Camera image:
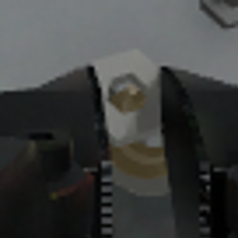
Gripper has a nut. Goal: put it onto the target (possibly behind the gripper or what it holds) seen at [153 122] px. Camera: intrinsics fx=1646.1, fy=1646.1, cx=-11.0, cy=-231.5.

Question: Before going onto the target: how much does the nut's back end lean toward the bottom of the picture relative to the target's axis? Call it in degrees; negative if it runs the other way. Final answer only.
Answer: -3
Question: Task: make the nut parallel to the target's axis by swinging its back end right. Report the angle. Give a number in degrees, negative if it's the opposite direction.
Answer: 4
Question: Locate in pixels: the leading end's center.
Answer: (125, 102)
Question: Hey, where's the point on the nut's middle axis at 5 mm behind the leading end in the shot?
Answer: (127, 93)
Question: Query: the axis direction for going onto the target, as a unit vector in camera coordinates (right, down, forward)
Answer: [-0.03, 0.36, 0.93]
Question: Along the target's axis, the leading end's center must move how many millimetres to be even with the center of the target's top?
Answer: Can't tell exactly when looking along the axis: roughly 0 to 17 mm. A side view would settle it.
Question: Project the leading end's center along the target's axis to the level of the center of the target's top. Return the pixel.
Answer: (119, 111)
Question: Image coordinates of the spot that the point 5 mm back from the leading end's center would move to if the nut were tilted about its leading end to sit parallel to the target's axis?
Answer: (129, 95)
